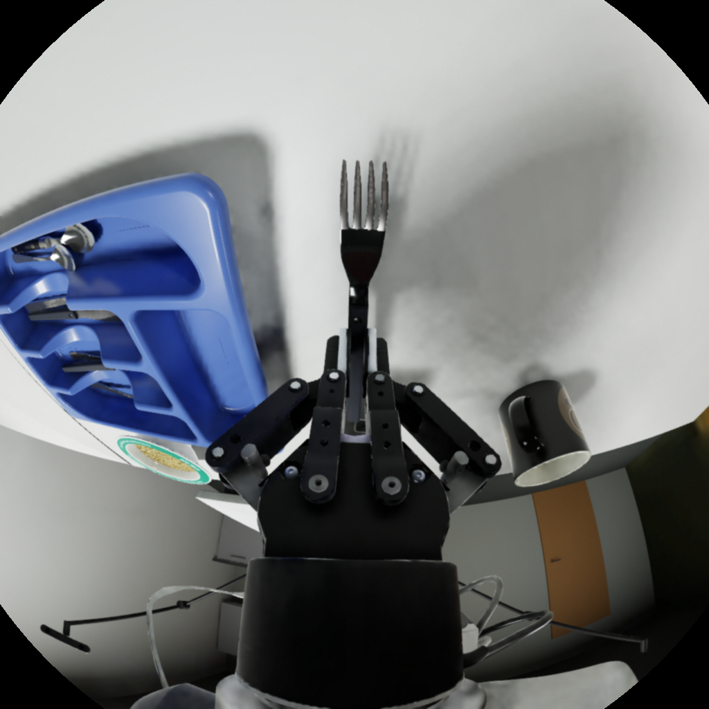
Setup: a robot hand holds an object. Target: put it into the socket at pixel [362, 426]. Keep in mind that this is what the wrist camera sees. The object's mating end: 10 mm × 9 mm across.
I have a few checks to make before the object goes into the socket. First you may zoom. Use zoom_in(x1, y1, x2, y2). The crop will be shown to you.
zoom_in(310, 360, 410, 460)
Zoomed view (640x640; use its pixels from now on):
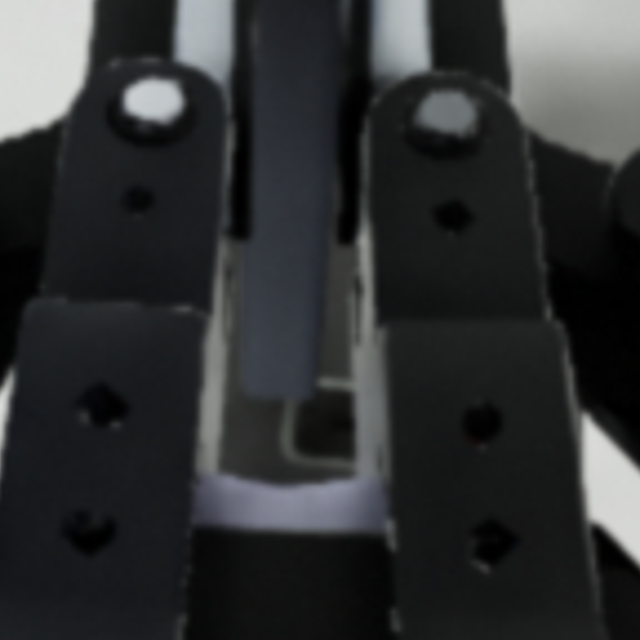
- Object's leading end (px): (280, 374)
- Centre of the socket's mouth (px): (338, 423)
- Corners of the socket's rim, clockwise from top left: (296, 384), (385, 392), (380, 463), (289, 455)
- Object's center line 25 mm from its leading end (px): (285, 253)
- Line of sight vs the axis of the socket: 30°
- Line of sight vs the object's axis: 35°
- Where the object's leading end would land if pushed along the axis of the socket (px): (278, 410)
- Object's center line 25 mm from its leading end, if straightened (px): (286, 266)

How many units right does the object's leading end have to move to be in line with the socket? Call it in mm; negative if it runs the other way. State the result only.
8.0

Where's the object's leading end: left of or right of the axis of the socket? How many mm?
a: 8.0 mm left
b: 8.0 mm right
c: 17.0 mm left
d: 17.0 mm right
a

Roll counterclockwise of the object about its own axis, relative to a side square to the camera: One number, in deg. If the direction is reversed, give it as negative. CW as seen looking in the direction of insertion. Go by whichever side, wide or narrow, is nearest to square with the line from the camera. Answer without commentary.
-3

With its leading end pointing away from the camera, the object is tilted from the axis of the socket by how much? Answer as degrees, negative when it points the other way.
-4

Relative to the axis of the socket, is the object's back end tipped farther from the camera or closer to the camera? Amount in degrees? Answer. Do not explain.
4° farther

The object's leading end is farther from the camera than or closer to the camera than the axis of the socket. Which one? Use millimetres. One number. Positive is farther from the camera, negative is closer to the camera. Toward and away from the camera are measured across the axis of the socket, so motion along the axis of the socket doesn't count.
1.3
